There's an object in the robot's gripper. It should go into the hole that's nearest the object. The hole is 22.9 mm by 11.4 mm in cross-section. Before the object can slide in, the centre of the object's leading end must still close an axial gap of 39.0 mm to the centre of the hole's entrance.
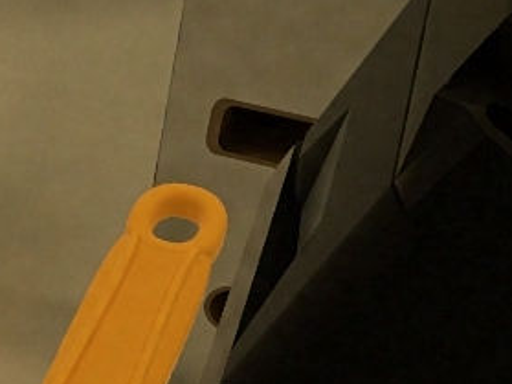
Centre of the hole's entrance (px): [272, 138]
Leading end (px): [191, 195]
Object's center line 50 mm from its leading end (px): [116, 356]
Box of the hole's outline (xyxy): [218, 106, 328, 170]
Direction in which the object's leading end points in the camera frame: [0.33, -0.62, 0.71]
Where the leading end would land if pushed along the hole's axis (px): [230, 101]
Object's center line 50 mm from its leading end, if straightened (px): [128, 351]
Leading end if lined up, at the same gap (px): [239, 235]
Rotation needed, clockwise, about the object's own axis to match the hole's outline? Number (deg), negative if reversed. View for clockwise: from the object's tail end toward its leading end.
0
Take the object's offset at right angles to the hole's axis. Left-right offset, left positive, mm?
11.2 mm
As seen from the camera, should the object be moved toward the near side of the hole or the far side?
far
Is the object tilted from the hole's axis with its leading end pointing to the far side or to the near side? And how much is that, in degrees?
Near side, 2 degrees
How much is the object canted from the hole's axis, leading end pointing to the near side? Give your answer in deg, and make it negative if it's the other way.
2
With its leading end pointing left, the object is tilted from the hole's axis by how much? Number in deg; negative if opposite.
-2
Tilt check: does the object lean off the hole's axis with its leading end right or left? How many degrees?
Right, 2 degrees
